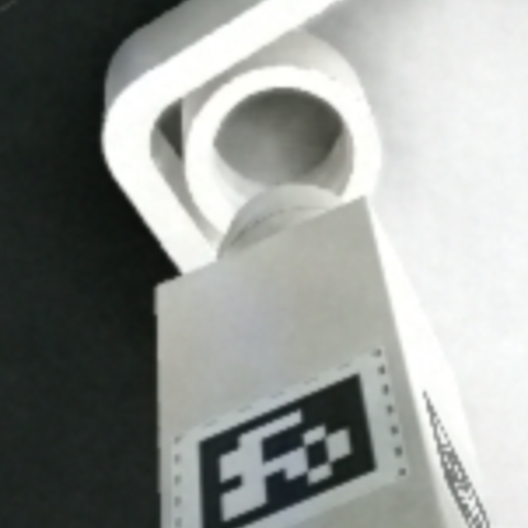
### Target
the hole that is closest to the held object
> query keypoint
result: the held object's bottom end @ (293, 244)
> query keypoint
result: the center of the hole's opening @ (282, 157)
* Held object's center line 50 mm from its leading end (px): (322, 427)
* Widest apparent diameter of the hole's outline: 146 px
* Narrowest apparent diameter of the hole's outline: 137 px
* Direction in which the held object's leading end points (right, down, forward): [-0.13, -0.38, 0.92]
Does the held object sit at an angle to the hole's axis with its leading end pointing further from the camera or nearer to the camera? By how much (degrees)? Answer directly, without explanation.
Nearer, 5.7°
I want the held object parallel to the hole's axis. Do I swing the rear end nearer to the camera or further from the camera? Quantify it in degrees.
Nearer, 5.7°
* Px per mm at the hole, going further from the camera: 5.7
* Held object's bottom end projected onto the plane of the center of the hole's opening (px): (274, 143)
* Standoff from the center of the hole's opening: 47.0 mm
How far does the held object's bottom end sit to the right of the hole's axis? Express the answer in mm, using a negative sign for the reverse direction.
-0.8
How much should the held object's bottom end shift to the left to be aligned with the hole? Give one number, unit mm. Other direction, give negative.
-0.8
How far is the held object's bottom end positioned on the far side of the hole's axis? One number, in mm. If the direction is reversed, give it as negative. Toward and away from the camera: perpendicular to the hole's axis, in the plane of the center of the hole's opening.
-2.7
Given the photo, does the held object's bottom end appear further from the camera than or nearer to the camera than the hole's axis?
Nearer
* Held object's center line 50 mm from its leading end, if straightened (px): (321, 390)
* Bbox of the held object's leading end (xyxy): [223, 180, 362, 305]
